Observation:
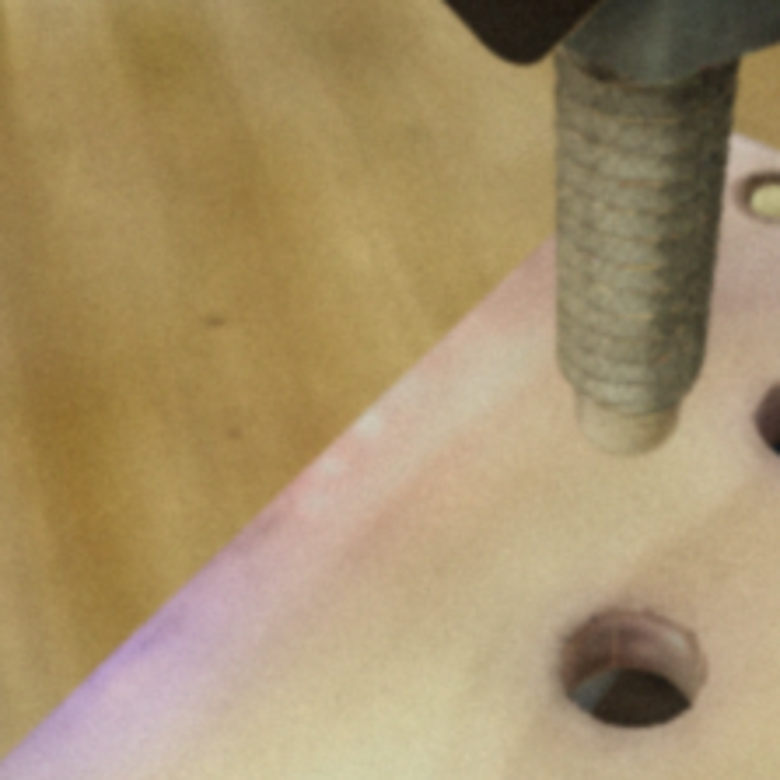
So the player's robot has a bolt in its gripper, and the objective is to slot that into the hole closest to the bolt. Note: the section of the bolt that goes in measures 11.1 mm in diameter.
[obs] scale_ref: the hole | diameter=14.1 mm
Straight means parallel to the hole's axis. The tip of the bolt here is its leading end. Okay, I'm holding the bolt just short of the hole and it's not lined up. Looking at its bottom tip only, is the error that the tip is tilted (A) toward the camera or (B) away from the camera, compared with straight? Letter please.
B

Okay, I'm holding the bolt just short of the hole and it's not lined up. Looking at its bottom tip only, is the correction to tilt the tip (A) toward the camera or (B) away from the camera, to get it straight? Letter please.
A

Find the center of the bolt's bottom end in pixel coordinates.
(627, 418)

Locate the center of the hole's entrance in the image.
(633, 665)

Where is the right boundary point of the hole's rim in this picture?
(705, 670)

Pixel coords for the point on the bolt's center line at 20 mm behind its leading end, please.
(637, 240)

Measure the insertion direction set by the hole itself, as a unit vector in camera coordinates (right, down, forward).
[-0.09, 0.62, 0.78]

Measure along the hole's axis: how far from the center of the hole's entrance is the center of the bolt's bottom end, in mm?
34.1 mm

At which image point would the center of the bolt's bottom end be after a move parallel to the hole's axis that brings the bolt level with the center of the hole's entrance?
(613, 661)

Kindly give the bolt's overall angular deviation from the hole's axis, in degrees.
6
